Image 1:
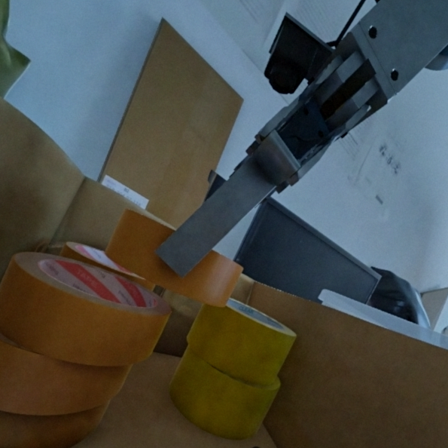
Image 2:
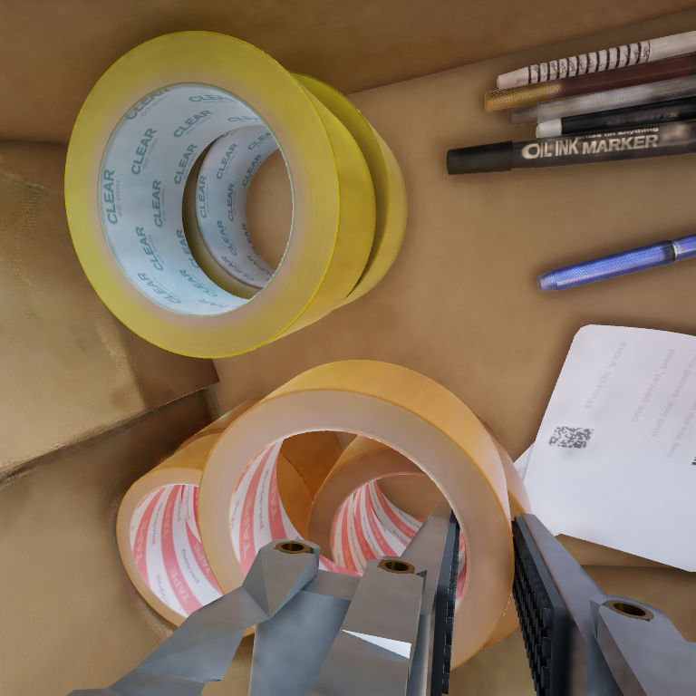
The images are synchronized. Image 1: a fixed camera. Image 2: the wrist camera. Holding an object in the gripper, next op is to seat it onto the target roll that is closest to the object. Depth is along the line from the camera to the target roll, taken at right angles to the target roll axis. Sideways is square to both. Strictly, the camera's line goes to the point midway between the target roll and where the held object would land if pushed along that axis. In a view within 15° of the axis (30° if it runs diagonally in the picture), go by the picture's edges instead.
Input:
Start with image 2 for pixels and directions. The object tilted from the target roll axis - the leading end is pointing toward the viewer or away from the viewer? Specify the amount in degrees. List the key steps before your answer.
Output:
If it were straight, the object would be seen about 32° from end-on
It's seen about 32° from end-on
Its tail end leans 32 - 32 = 0°
So: 0°
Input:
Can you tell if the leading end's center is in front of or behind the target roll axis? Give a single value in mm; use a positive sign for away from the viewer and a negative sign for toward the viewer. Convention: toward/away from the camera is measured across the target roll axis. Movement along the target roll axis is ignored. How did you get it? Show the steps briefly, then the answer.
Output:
Image 2: leading end at x=367, y=488, target roll at x=416, y=555
Image 1: leading end at x=170, y=280, target roll at x=105, y=283
Let g be the gap along the axis, d the offset away from image 2's camera, and s the offset to the right in image 2
s ≈ -26.2 mm
In image 2 it looks -18.0 mm out along the axis: 0.6 g + 0.8 d + 0.08 s = -18.0
In image 1 it looks 20.5 mm out along the axis: 0.97 g + 0.1 d - 0.21 s = 20.5
Solving: g = 19.0 mm, d = -34.1 mm
So: -34.1
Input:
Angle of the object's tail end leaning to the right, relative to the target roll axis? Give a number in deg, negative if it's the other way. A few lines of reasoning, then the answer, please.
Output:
Leading end at x=367, y=488
30 mm back along its center line: x=345, y=535
If it were straight, that would be at x=345, y=535
The difference has a component of 0.7 px to the left
At about 3.16 px/mm, that's 0.7 / 3.16 = 0.2 mm
Its tail end leans asin(0.2 / 30) = 0° that way
So: 0
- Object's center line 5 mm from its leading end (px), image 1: x=172, y=274
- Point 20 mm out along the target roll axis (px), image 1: x=116, y=258
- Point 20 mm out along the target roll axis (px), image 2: x=409, y=588
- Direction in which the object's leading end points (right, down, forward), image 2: [0.27, -0.20, 0.94]
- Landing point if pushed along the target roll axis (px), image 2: x=377, y=466
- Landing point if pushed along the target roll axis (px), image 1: x=160, y=300
